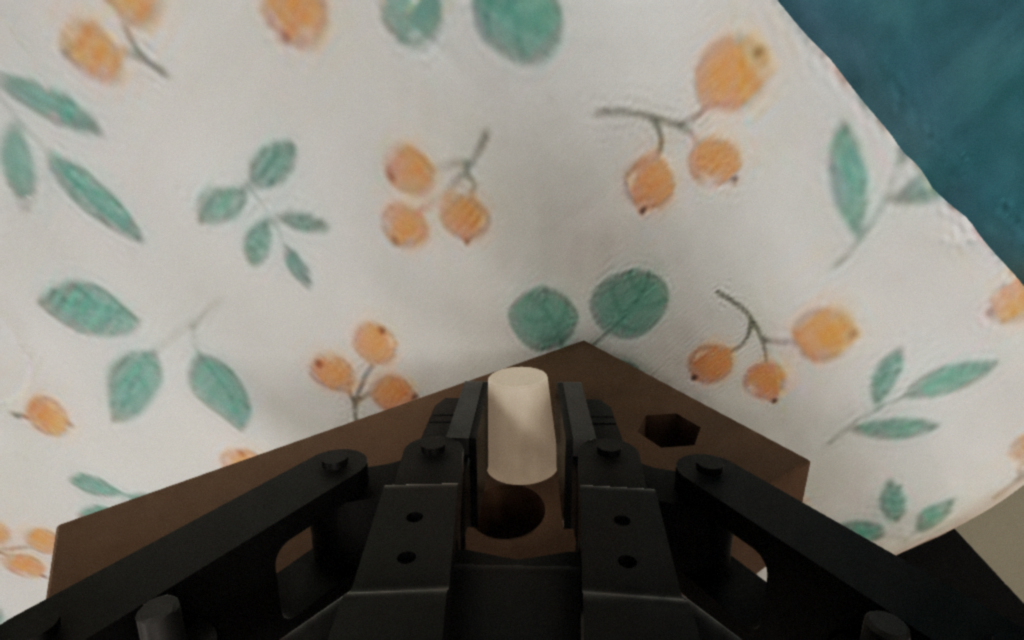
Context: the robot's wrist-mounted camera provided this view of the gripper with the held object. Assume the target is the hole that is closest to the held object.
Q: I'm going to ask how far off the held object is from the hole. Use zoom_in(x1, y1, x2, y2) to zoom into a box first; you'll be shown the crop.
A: zoom_in(370, 350, 660, 640)
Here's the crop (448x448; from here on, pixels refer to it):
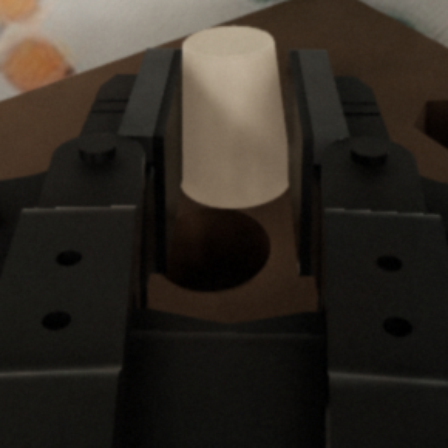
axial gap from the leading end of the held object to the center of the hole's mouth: 15.3 mm
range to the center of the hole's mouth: 17.2 cm
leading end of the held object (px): [235, 179]
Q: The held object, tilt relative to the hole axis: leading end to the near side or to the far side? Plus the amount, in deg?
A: near side, 9°
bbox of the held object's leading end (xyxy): [180, 153, 291, 210]
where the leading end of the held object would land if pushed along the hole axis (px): [239, 245]
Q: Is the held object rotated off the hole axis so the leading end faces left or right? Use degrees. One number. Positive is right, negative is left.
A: 0
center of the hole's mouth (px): [211, 247]
